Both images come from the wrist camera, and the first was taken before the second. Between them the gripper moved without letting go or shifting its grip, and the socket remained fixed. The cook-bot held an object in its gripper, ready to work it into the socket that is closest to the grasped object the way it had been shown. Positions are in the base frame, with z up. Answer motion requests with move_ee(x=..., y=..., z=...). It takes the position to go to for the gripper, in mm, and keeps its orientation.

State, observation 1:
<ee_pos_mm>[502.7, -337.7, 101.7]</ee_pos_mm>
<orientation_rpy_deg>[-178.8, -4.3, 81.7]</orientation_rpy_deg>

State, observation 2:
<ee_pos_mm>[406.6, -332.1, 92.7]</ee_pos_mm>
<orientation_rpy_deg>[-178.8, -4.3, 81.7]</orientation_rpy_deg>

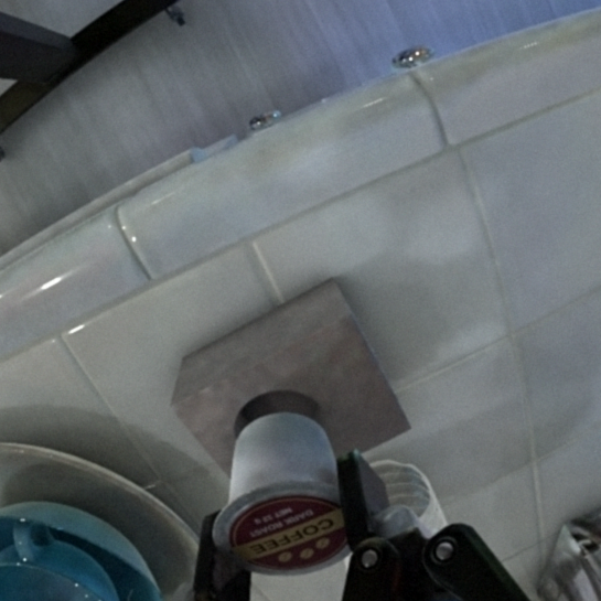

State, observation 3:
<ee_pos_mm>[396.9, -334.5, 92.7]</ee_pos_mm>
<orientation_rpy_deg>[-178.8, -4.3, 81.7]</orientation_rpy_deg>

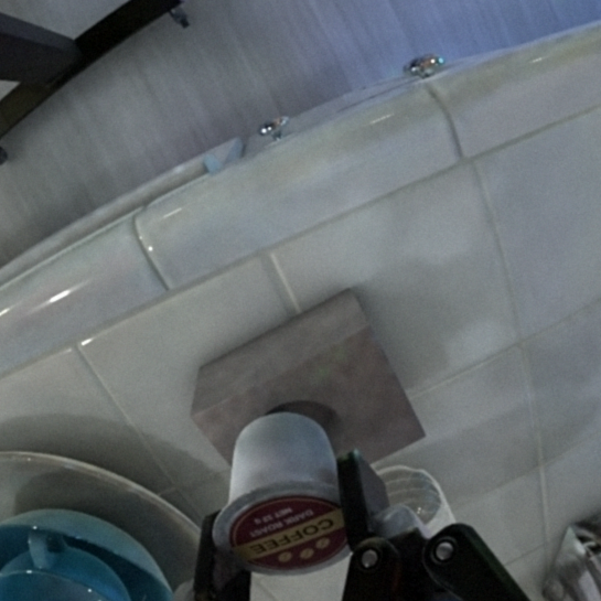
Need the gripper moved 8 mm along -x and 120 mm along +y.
move_ee(x=388.9, y=-214.5, z=92.7)
